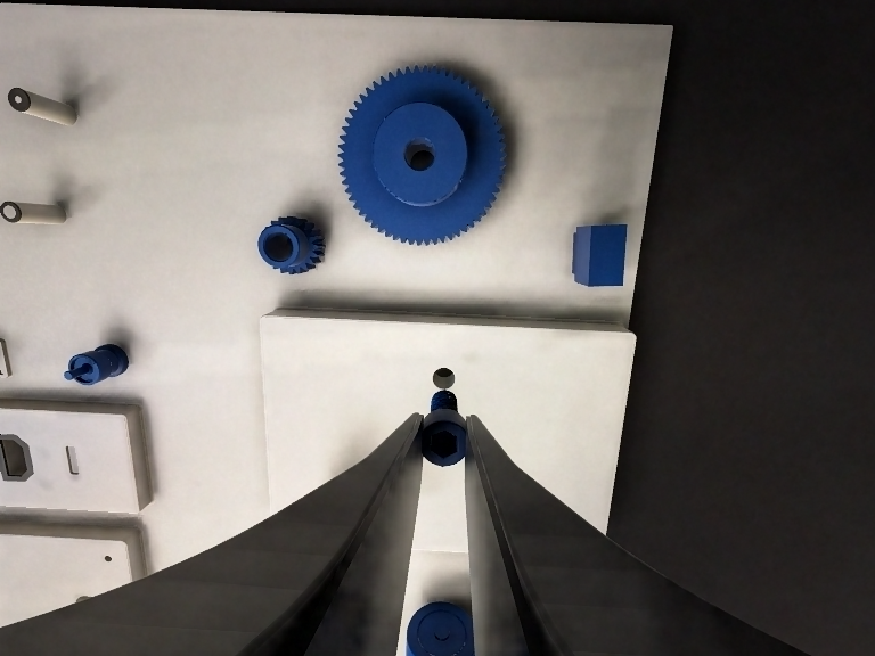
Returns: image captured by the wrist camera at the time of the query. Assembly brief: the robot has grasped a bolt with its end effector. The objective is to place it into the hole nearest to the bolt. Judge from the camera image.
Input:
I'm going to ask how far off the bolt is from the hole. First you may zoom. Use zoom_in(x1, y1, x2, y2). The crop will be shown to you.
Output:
zoom_in(350, 310, 520, 480)
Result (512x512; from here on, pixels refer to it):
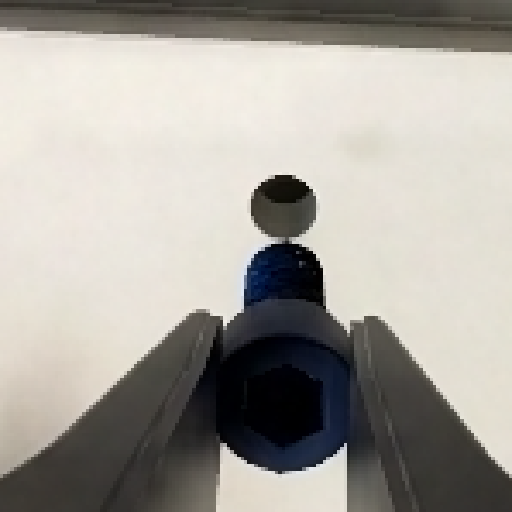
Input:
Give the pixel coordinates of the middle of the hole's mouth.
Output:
[283, 207]
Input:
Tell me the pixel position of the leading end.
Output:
[284, 276]
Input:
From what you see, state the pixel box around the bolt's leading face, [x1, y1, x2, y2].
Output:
[245, 238, 323, 312]
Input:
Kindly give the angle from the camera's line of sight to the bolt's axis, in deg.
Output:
22 degrees
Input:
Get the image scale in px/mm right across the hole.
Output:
7.4
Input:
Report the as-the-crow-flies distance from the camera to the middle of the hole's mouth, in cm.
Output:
16.6 cm
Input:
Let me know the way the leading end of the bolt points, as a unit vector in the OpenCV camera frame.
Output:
[0.02, -0.21, 0.98]
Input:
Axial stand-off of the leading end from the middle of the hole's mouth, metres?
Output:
0.0339 m
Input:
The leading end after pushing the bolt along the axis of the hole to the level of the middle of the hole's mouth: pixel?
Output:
[287, 175]
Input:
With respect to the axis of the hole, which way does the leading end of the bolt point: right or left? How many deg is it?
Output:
Left, 1 degree
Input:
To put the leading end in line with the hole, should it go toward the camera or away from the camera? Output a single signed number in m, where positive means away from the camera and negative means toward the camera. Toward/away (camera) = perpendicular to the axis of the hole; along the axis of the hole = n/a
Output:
0.0044
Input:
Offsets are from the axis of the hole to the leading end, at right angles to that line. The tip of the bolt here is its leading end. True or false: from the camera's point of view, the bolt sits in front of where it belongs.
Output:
True
